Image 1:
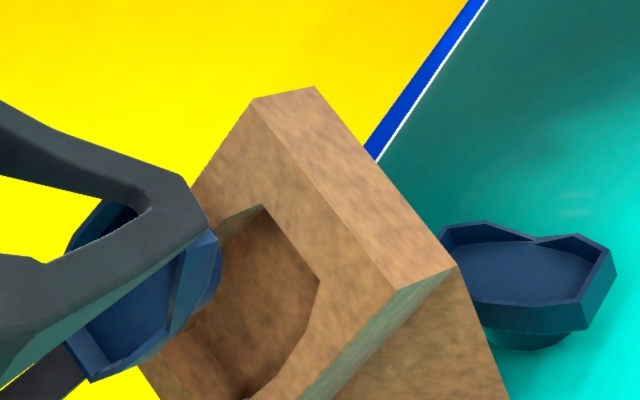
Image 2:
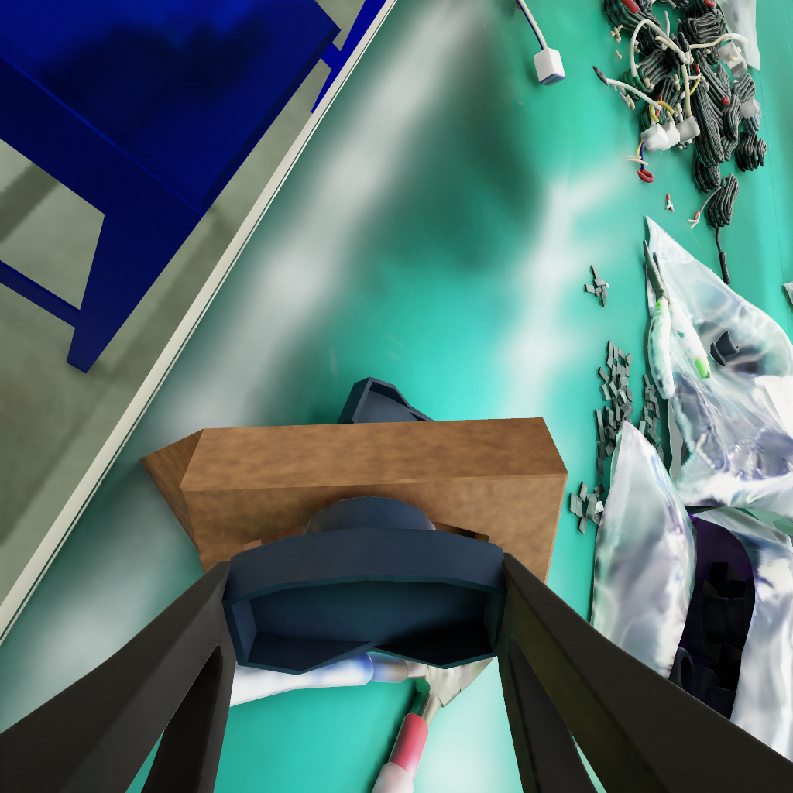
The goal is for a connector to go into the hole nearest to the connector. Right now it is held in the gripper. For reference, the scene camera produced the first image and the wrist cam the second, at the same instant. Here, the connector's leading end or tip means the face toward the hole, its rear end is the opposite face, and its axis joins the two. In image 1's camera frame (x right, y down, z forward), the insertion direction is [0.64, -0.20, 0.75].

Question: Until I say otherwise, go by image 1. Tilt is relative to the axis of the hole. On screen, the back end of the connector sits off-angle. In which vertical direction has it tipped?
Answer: Down

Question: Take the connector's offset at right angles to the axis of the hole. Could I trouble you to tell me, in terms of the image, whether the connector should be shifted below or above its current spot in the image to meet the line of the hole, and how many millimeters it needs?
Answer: Below, 15.5 mm

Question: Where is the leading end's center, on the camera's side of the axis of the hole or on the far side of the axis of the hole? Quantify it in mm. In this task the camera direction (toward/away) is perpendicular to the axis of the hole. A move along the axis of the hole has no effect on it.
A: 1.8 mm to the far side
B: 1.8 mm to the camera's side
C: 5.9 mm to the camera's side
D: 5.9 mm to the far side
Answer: D

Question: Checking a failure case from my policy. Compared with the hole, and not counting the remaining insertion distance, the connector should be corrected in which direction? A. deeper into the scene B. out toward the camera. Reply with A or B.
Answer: B
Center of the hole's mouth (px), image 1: [231, 314]
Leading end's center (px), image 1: [185, 260]
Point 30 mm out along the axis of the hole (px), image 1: [136, 350]
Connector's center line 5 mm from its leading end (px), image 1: [170, 265]
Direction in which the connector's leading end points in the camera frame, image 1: [0.63, -0.22, 0.75]
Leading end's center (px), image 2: [369, 532]
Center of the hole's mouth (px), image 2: [368, 573]
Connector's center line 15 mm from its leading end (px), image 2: [369, 590]
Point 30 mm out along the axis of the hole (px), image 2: [368, 699]
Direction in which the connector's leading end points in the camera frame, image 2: [-0.03, -0.56, 0.83]
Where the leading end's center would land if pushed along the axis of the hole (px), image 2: [369, 523]
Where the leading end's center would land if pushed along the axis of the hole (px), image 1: [193, 257]
